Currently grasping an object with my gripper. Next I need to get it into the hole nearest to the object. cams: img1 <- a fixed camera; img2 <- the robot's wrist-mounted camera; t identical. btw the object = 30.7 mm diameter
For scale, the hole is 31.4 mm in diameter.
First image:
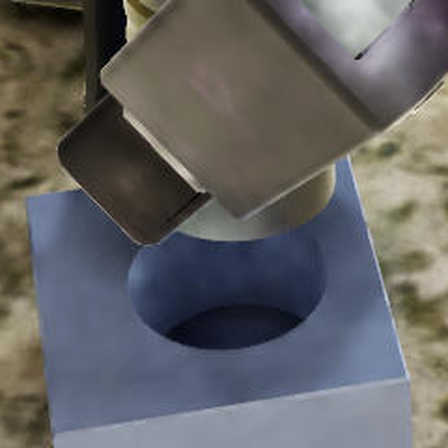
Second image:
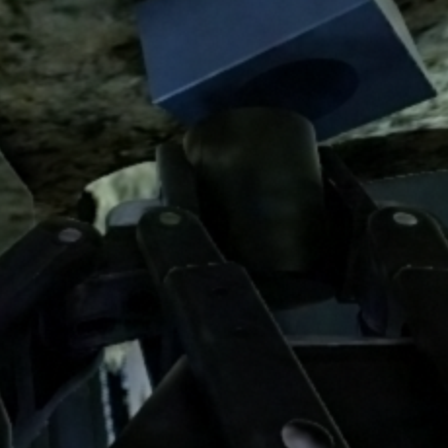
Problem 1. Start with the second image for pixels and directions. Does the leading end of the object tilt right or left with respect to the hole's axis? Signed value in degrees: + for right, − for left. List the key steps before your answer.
Leading end at x=247, y=138
30 mm back along its center line: x=261, y=261
If it were straight, that would be at x=280, y=259
The difference has a component of 18.8 px left
At about 4.68 px/mm, that's 18.8 / 4.68 = 4.0 mm
Its rear end leans asin(4.0 / 30) = 8° that way, so its leading end points right
Answer: 8
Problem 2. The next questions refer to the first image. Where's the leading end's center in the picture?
x=237, y=182
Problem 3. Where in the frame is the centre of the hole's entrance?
x=227, y=276
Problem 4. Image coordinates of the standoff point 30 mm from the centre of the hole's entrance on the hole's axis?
x=210, y=131
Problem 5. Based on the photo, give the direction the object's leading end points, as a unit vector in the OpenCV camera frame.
[0.02, 0.77, 0.64]
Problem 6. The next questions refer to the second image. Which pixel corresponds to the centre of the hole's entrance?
x=293, y=96
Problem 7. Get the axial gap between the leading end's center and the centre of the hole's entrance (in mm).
7.7 mm
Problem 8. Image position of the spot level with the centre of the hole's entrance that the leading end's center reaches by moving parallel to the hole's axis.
x=240, y=111
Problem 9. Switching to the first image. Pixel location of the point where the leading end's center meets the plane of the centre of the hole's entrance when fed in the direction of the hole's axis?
x=241, y=218
